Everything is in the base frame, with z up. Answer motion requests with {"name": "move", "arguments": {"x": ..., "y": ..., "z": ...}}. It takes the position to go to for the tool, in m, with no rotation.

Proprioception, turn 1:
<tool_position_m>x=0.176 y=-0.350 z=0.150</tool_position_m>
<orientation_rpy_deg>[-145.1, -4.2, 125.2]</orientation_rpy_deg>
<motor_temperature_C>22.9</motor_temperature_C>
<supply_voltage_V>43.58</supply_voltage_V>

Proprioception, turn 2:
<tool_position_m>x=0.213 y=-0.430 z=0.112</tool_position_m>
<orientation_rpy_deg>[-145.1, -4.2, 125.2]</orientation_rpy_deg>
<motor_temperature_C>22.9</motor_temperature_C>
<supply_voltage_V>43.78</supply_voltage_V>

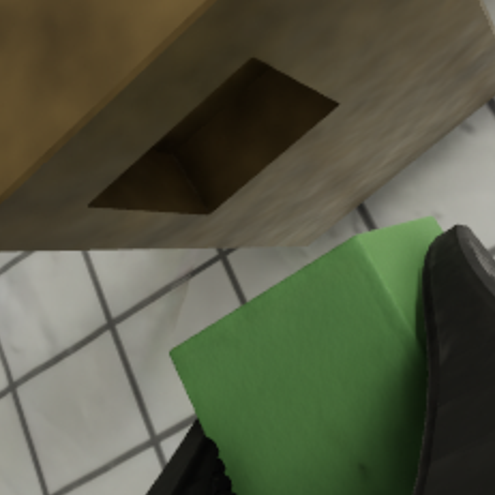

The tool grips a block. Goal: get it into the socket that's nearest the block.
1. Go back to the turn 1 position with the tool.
{"name": "move", "arguments": {"x": 0.176, "y": -0.350, "z": 0.150}}
